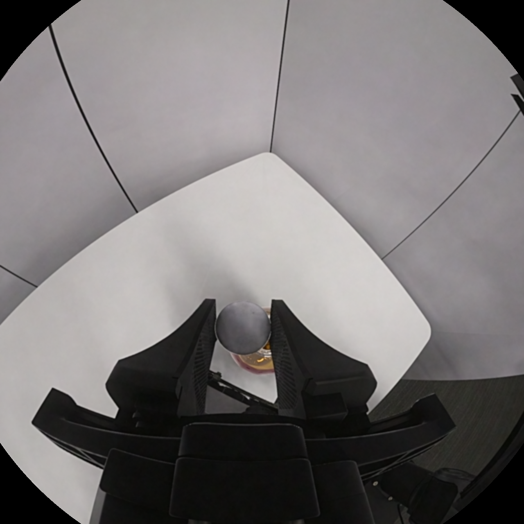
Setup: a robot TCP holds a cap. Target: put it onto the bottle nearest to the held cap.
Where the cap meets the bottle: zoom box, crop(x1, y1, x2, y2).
crop(180, 250, 330, 400)
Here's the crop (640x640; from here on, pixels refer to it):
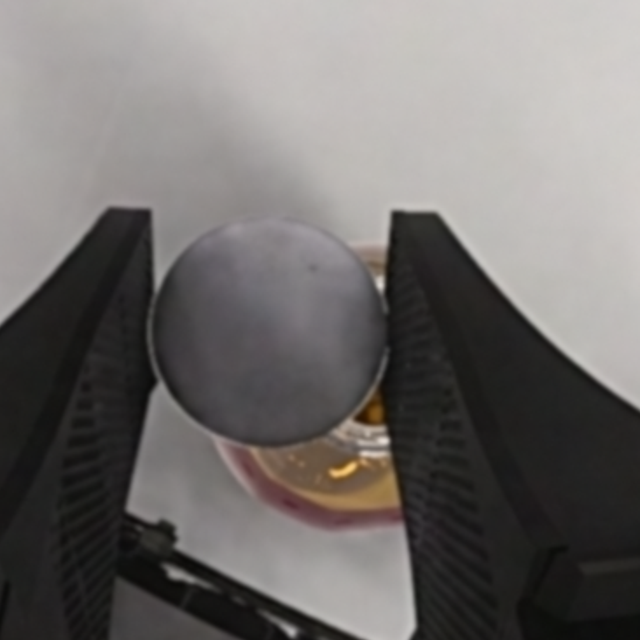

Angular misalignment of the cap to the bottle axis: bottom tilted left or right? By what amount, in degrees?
0 degrees

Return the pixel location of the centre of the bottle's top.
(383, 354)

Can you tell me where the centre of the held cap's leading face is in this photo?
(271, 340)

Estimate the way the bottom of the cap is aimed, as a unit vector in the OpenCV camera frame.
[-0.05, 0.41, 0.91]

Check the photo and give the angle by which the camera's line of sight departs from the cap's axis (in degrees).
7

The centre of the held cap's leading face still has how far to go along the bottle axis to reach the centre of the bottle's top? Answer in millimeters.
Can't tell exactly from nearly end-on: roughly 0 to 16 mm. A look from the side would help.

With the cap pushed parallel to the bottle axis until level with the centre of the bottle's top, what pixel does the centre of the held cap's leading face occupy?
(272, 350)

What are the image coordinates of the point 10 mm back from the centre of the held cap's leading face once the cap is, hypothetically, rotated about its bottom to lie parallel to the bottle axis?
(269, 330)

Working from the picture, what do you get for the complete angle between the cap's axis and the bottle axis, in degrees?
0
